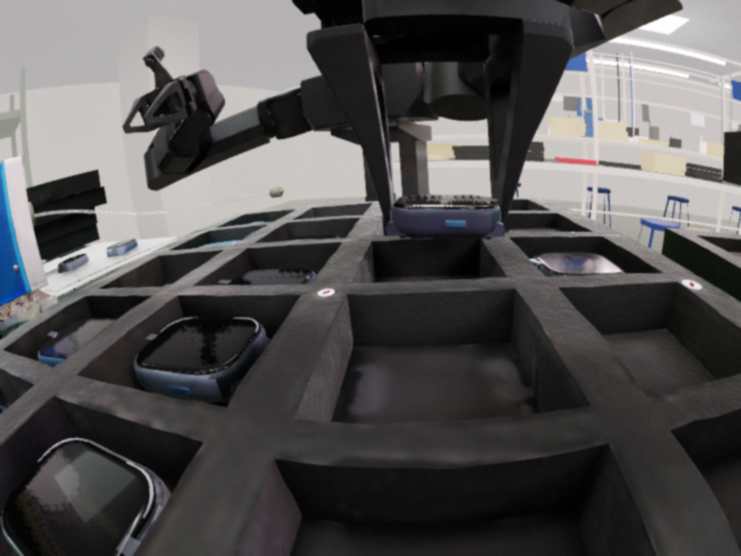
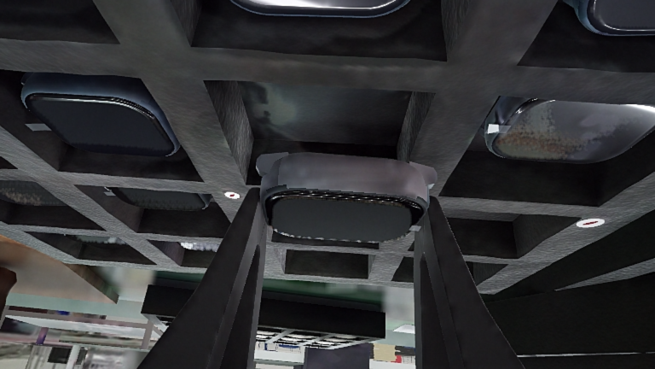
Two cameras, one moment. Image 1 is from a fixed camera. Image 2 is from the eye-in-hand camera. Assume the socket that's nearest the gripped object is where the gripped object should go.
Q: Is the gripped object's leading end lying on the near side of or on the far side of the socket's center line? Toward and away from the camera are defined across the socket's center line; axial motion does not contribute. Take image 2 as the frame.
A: near side
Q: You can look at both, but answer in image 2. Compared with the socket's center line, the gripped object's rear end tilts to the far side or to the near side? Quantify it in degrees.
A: 0°
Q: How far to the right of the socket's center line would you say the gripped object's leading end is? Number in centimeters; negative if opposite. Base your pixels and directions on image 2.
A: 0.79
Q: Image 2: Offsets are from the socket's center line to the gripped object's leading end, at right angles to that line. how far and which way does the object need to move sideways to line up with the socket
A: 7.9 mm left
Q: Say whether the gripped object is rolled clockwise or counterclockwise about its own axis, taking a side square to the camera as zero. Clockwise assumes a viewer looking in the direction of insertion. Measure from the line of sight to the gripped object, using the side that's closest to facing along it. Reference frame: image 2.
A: clockwise
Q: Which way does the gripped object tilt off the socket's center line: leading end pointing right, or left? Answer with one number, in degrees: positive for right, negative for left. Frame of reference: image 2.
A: -1
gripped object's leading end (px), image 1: (445, 232)
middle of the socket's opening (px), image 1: (427, 256)
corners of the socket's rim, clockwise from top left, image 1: (371, 241), (480, 237), (509, 279), (350, 283)
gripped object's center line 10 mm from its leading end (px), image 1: (445, 209)
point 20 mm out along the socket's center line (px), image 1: (426, 211)
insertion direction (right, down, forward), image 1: [0.08, 0.93, 0.36]
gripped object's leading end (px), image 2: (342, 177)
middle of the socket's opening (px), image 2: (319, 148)
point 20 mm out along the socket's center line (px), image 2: (313, 206)
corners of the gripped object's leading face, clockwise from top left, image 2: (275, 144), (421, 156), (395, 203), (280, 195)
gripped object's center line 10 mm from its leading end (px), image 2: (341, 208)
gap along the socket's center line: 1.05 cm
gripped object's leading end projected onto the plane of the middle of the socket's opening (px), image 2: (344, 147)
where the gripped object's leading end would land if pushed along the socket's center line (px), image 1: (445, 255)
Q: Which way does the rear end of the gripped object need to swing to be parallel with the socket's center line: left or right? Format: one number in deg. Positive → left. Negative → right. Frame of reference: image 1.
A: 1
